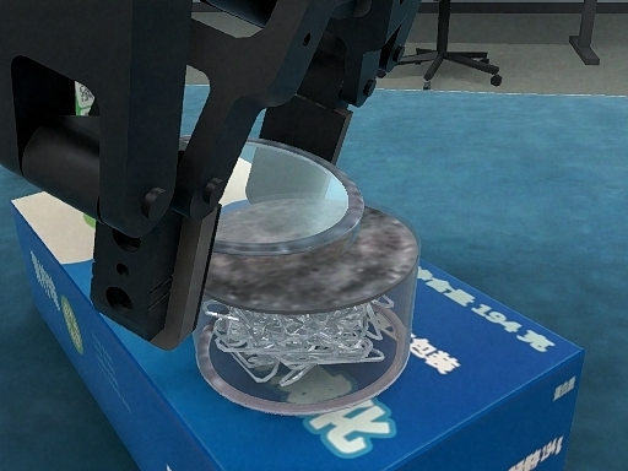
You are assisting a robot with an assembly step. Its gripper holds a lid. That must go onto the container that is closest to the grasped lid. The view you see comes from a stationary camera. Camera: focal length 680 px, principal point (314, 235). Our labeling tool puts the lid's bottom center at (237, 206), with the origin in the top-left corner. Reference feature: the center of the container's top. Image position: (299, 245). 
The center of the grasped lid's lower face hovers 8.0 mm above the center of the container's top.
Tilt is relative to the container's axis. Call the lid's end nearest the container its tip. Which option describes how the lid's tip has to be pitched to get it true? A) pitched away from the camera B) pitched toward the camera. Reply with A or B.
B
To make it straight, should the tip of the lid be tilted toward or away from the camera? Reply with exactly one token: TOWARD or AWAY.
TOWARD
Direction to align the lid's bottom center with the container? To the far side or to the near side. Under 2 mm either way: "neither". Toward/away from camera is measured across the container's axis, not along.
near side
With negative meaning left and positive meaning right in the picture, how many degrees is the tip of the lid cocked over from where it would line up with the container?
-10°
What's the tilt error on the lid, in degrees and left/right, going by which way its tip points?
10° left
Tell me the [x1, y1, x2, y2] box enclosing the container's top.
[177, 197, 421, 312]
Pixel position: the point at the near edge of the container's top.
(309, 312)
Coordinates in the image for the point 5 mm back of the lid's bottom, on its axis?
(239, 188)
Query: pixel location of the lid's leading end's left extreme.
(111, 195)
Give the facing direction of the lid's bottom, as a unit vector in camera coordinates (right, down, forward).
[-0.15, 0.85, 0.50]
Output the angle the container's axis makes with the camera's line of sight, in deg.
62
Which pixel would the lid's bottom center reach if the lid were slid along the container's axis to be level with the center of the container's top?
(240, 235)
